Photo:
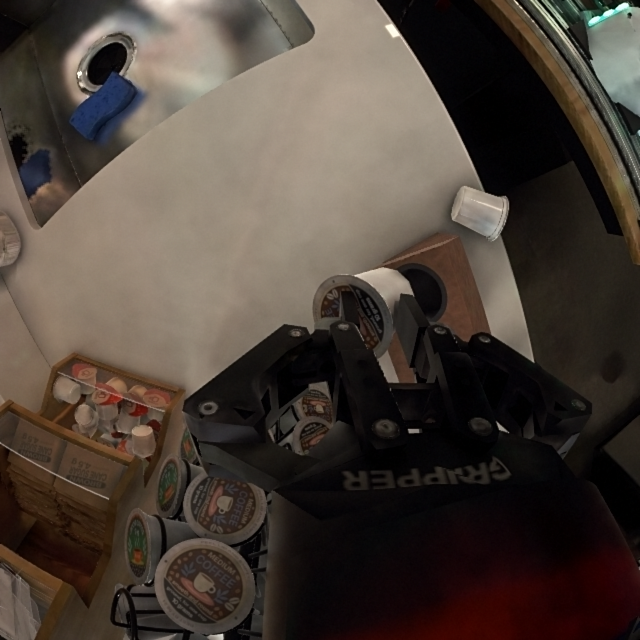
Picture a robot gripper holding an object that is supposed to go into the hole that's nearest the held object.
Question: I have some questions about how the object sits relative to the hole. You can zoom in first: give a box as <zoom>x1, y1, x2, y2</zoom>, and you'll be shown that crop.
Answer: <zoom>330, 180, 500, 350</zoom>
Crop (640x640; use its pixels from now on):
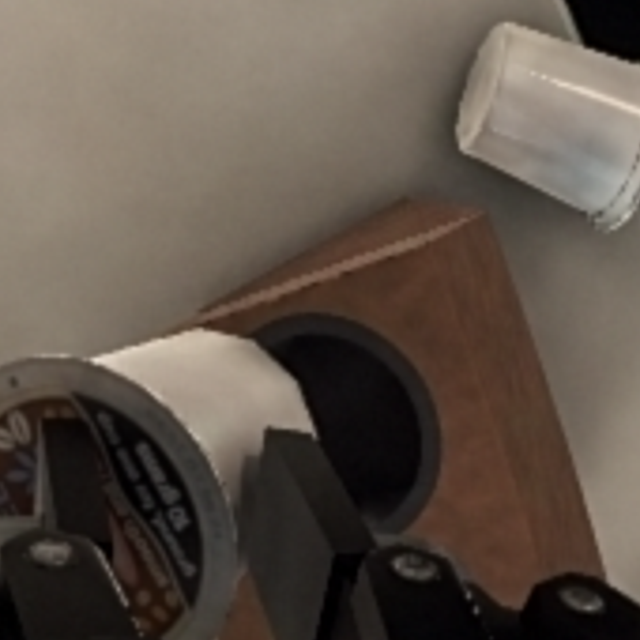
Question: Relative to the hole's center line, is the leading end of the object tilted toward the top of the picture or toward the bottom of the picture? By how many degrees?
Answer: 1° up
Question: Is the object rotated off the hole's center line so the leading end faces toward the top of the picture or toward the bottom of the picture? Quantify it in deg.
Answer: 1° up
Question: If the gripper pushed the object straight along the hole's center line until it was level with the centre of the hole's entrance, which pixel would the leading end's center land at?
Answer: [342, 351]
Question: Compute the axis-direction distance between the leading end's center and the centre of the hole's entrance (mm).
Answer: 62
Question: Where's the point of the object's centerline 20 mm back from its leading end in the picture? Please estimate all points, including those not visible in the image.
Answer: [161, 472]
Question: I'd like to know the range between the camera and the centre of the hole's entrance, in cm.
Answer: 27.5 cm
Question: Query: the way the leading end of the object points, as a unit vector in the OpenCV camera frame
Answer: [0.60, -0.35, 0.72]
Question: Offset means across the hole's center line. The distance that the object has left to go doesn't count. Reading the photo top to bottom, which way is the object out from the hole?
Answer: Toward the top
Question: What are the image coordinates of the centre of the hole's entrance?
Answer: [322, 436]
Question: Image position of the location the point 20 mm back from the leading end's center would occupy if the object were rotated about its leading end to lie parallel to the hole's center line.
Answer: [163, 471]
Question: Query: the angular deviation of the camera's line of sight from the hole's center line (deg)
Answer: 27
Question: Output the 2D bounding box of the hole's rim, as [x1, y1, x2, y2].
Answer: [228, 333, 421, 534]
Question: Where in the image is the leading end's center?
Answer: [218, 434]
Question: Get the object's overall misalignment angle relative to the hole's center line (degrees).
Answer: 1
